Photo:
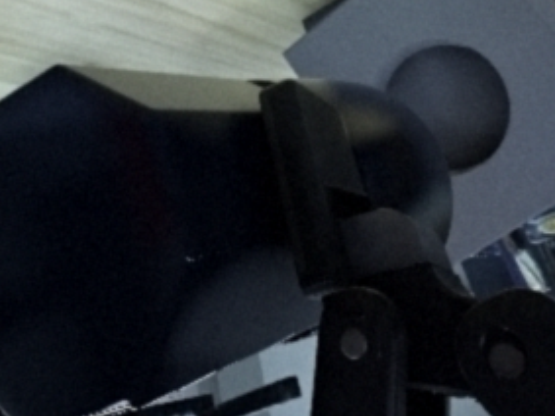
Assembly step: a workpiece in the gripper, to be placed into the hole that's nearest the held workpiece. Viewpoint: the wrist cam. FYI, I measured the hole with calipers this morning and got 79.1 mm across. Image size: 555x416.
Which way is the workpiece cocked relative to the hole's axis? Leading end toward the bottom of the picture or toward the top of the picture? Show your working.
Leading end at (338, 191)
50 mm back along its center line: (275, 201)
If it were straight, that would be at (277, 217)
The difference has a component of 14.9 px toward the top of the picture
At about 3.74 px/mm, that's 14.9 / 3.74 = 4.0 mm
Its back end leans asin(4.0 / 50) = 5° that way, so its leading end points toward the bottom of the picture
Final answer: down
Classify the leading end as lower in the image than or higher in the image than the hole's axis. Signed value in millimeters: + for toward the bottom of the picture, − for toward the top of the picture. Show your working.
Leading end at (338, 191), hole at (434, 107)
Gap along the axis ≈ 146.9 mm
Pushed straight in, it lands at (422, 155)
Its miss has a component of 48.8 px toward the bottom of the picture
Scale that way ≈ 1.74 px/mm
Offset = 48.8 / 1.74 = 28.0 mm
Final answer: 28.0
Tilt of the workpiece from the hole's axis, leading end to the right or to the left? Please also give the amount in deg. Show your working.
Leading end at (338, 191)
50 mm back along its center line: (275, 201)
If it were straight, that would be at (277, 217)
The difference has a component of 1.4 px to the left
At about 3.33 px/mm, that's 1.4 / 3.33 = 0.4 mm
Its back end leans asin(0.4 / 50) = 0° that way
Final answer: 0 deg
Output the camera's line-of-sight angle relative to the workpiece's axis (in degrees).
20 deg
